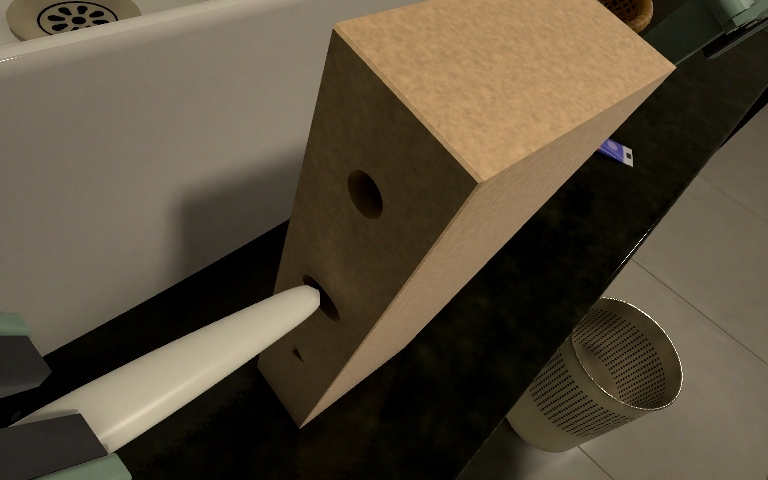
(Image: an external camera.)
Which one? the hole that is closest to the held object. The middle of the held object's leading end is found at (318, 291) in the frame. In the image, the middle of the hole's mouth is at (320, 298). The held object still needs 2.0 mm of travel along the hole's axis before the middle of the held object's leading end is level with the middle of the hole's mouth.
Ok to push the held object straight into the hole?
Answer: Not yet. Tilt the held object's tail end 4 deg away from the camera, pivoting on its leading end. Shift the held object 0.15 cm down in the image and 0.55 cm away from the camera. Then guide it straight in.
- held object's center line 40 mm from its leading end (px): (131, 399)
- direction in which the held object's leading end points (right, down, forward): [0.71, -0.39, 0.58]
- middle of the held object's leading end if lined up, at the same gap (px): (313, 302)
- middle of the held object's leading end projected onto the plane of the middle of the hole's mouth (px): (325, 287)
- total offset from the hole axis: 0.57 cm
